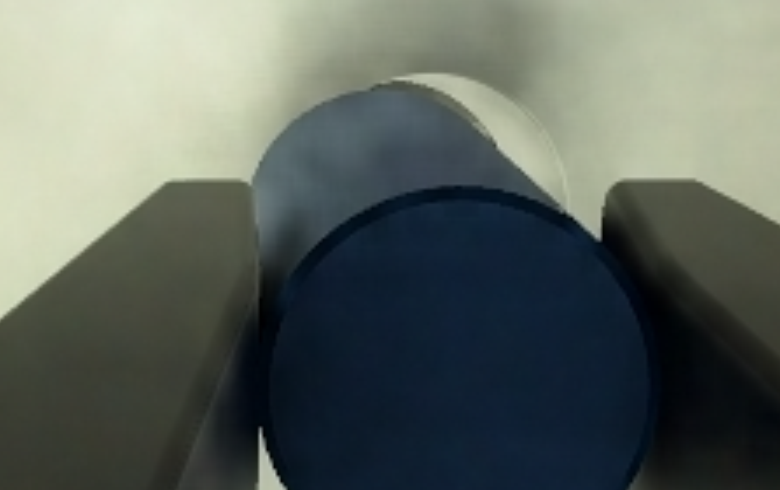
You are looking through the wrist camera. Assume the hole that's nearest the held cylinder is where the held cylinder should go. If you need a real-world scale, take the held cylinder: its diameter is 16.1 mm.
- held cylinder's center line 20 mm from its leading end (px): (404, 276)
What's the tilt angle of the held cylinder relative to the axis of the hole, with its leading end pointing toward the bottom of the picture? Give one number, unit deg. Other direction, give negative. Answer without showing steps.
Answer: -5.8
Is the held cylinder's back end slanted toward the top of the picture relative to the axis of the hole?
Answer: no
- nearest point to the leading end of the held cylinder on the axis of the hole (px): (454, 212)
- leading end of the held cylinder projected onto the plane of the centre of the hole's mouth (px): (360, 220)
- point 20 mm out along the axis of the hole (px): (510, 219)
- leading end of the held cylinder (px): (379, 224)
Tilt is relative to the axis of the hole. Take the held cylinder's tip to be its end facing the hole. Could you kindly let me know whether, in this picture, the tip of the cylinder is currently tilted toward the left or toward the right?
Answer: The tip is tilted toward the right.
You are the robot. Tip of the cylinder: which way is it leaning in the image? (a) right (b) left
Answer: a
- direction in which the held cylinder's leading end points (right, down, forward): [0.00, -0.13, 0.99]
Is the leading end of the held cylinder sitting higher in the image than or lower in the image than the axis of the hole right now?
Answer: lower
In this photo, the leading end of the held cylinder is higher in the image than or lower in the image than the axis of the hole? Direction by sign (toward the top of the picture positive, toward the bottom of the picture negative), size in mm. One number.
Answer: -0.7
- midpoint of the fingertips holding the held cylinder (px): (396, 292)
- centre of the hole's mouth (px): (432, 209)
